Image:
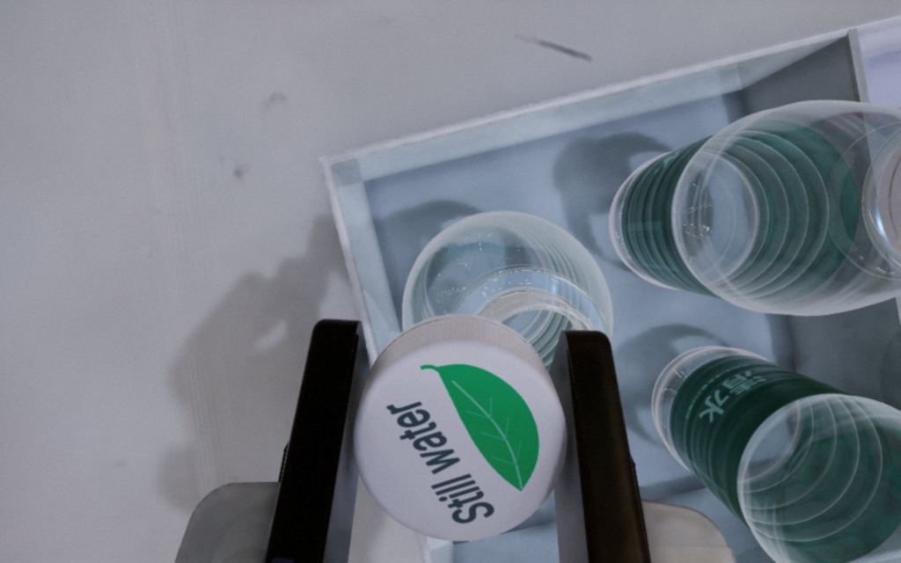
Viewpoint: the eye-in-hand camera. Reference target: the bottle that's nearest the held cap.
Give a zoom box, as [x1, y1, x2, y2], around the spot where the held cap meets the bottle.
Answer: [180, 113, 630, 563]
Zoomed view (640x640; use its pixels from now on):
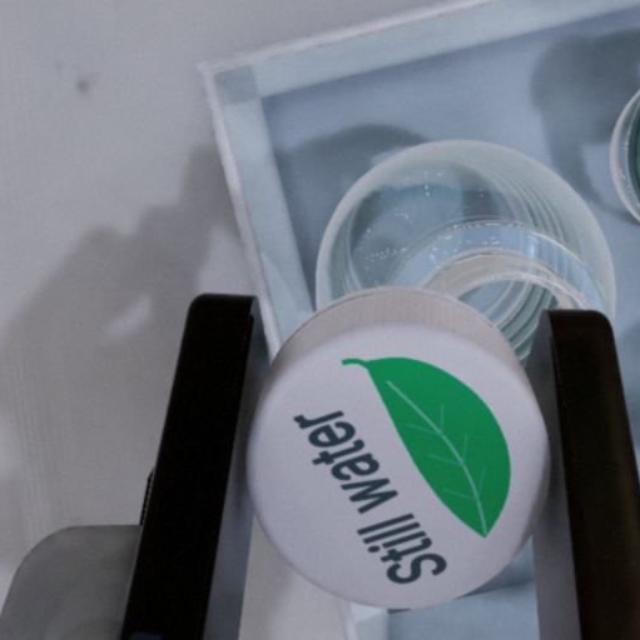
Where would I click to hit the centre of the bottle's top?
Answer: (510, 366)
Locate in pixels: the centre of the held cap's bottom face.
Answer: (396, 417)
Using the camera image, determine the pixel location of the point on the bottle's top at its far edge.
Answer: (537, 461)
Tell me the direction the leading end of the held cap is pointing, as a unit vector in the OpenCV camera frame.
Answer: [0.00, -0.16, 0.99]
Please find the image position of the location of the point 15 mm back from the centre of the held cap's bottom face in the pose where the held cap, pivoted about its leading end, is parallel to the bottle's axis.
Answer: (397, 460)
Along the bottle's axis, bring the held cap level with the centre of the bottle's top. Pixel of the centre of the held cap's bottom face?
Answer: (396, 407)
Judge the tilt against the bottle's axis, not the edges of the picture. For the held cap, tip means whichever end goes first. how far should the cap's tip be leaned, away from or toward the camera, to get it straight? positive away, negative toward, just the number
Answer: +4.5°
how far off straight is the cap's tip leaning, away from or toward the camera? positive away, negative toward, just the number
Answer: -4.5°
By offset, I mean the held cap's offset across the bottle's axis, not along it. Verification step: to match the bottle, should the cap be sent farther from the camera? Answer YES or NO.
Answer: NO
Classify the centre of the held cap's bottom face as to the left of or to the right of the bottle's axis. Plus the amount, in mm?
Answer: Left, 15 mm
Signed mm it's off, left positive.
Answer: 15 mm
